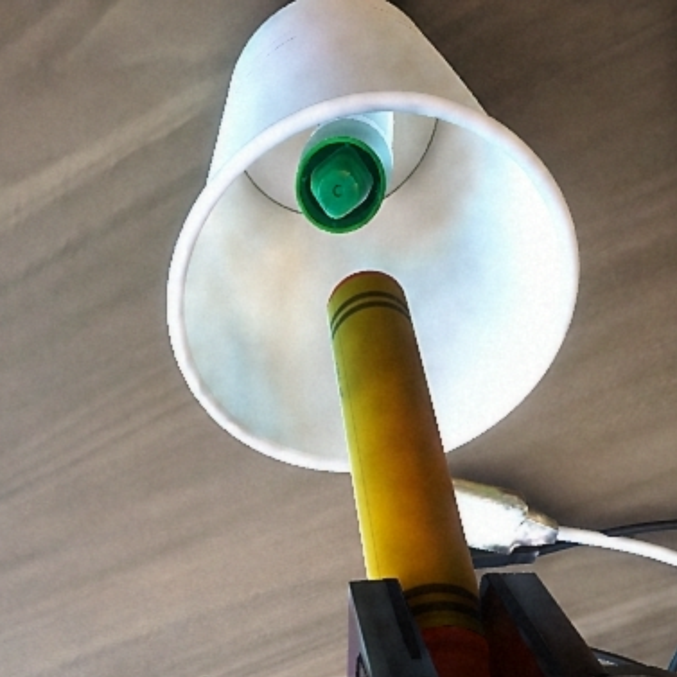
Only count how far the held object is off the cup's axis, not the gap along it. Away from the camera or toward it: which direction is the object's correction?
Away from the camera.
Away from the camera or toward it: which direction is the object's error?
Toward the camera.
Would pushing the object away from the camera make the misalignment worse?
No
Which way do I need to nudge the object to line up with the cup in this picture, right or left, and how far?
Right, 0.6 mm
